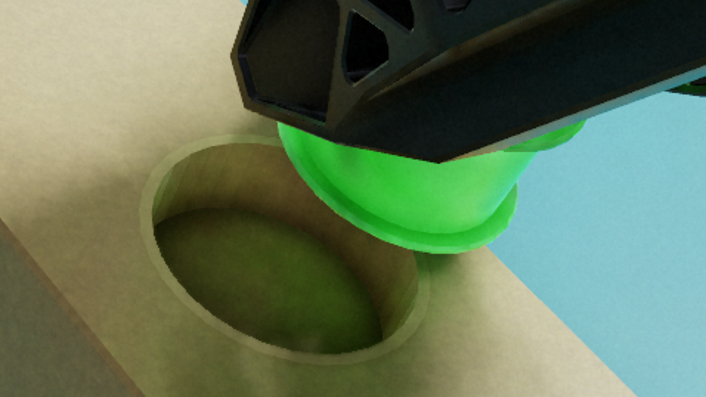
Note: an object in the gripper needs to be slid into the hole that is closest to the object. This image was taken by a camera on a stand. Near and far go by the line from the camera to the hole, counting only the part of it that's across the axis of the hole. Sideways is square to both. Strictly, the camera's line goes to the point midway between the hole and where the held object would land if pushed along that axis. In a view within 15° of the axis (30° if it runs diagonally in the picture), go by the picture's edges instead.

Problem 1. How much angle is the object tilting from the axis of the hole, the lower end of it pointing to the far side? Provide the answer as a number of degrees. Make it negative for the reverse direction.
+2
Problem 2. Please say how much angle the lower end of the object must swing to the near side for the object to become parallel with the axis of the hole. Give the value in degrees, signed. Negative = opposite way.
+2
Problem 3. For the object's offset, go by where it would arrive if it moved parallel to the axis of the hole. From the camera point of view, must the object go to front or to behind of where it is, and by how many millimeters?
To front, 13.5 mm
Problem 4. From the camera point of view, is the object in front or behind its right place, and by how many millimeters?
Behind, 13.5 mm
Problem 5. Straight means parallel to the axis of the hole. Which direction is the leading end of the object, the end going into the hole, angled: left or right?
left
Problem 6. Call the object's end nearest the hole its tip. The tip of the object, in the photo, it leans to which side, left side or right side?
left
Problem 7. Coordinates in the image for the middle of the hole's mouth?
(287, 242)
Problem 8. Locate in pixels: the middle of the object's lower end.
(396, 150)
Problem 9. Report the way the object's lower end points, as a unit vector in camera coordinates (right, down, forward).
[-0.36, 0.69, 0.64]
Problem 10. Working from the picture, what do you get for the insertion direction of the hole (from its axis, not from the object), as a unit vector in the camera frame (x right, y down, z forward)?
[-0.30, 0.74, 0.60]
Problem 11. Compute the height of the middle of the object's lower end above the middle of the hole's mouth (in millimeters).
5.6 mm
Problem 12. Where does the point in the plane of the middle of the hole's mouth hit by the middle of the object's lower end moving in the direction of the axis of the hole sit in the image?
(376, 189)
